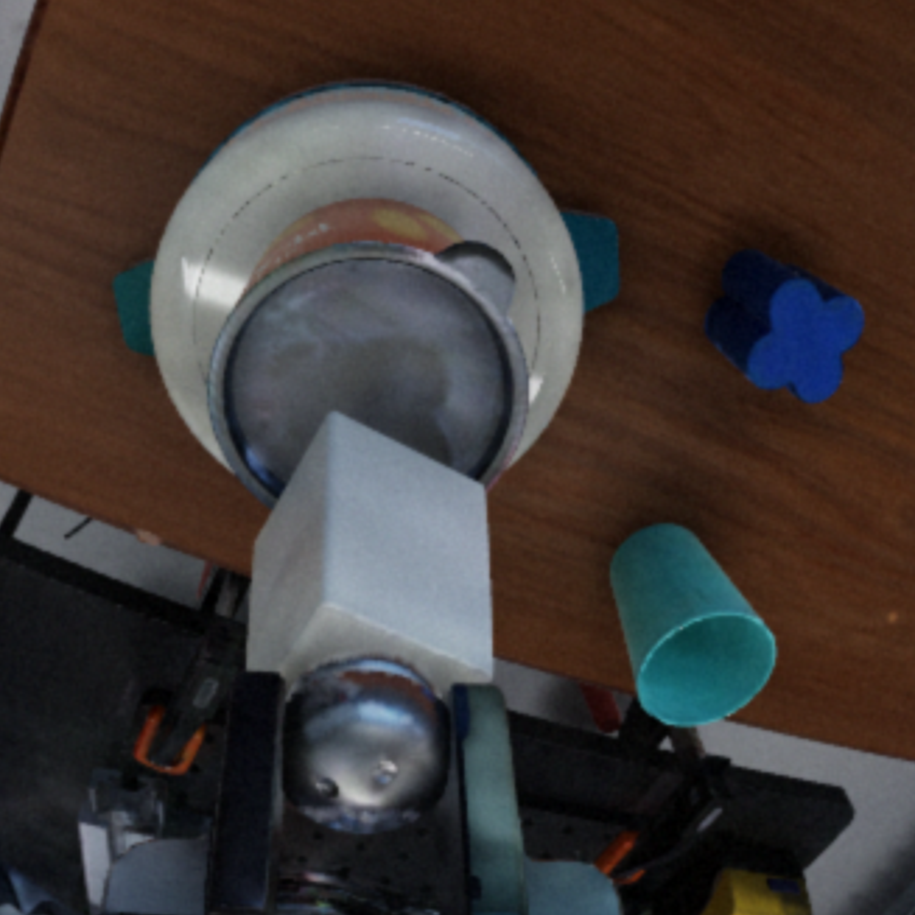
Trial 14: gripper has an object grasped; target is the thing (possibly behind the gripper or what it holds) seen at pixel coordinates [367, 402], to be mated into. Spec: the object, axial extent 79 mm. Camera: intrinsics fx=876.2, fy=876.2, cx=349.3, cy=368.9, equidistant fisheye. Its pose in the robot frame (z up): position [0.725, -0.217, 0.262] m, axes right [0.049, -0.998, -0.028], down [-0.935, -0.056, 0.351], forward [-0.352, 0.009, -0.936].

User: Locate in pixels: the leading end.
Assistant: (367, 515)
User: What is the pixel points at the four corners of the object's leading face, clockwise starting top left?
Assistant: (330, 406), (486, 484), (401, 611), (252, 543)
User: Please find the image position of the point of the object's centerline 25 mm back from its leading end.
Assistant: (367, 581)
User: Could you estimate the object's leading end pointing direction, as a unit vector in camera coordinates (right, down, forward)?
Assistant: [0.02, -0.32, 0.95]
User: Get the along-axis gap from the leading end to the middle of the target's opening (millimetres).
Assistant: 5.9
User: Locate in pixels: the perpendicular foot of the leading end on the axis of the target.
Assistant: (367, 414)
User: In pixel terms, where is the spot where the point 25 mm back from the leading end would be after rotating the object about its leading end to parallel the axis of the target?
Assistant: (366, 584)
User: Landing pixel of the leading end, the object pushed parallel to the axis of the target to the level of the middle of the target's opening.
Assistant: (368, 500)
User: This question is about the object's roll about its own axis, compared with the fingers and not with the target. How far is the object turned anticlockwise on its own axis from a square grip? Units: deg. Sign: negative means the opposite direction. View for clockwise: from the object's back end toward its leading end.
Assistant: -24
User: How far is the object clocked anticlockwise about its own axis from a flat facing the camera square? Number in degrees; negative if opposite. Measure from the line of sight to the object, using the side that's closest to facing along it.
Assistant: -28
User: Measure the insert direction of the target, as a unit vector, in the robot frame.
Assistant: [0.00, 0.00, -1.00]
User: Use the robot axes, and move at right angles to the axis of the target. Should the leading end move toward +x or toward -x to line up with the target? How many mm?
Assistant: 22.3 mm +x
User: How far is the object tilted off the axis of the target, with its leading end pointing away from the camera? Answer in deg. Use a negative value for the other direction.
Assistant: 2
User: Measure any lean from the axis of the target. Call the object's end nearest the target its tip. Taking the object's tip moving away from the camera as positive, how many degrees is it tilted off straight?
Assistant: 2°
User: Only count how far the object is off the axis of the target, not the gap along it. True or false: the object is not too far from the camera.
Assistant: False
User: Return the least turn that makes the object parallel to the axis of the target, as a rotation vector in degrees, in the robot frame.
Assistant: [0, -2, 0]
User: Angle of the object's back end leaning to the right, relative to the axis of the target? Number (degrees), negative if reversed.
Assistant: 0
